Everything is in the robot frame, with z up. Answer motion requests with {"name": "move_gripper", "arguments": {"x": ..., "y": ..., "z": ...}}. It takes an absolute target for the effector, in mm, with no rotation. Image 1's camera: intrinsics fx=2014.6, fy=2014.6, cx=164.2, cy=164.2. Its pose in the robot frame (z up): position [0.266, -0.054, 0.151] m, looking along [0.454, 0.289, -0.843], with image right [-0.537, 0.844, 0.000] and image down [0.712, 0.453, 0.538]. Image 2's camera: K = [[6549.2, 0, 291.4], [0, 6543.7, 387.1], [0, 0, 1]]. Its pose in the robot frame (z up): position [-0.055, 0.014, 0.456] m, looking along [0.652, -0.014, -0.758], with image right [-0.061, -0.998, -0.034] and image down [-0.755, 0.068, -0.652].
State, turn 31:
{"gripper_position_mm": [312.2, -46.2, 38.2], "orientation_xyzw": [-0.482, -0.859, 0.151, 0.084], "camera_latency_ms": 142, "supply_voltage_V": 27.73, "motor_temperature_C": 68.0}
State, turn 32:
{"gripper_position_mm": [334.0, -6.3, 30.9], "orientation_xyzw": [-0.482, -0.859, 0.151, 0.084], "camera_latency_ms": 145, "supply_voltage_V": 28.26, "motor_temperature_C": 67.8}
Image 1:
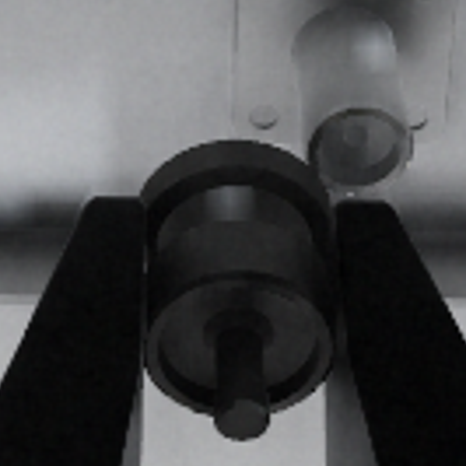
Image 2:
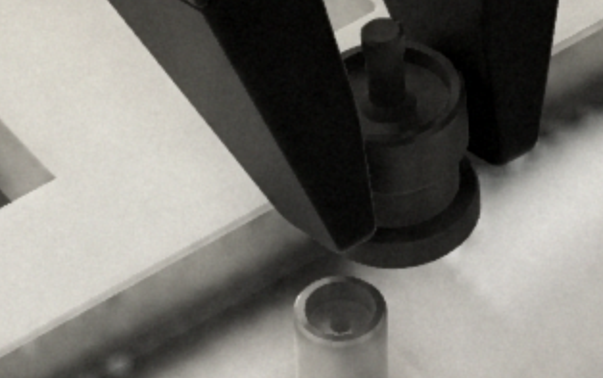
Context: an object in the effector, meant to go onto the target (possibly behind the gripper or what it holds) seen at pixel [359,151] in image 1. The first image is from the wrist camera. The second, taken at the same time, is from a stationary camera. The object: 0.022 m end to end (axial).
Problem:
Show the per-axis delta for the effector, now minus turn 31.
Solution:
[21.8, 39.9, -7.3]

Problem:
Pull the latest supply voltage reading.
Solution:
28.26 V

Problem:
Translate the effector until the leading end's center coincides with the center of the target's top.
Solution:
{"name": "move_gripper", "arguments": {"x": 325.5, "y": -0.5, "z": 28.3}}

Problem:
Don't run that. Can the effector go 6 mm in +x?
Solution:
{"name": "move_gripper", "arguments": {"x": 340.0, "y": -6.3, "z": 30.9}}
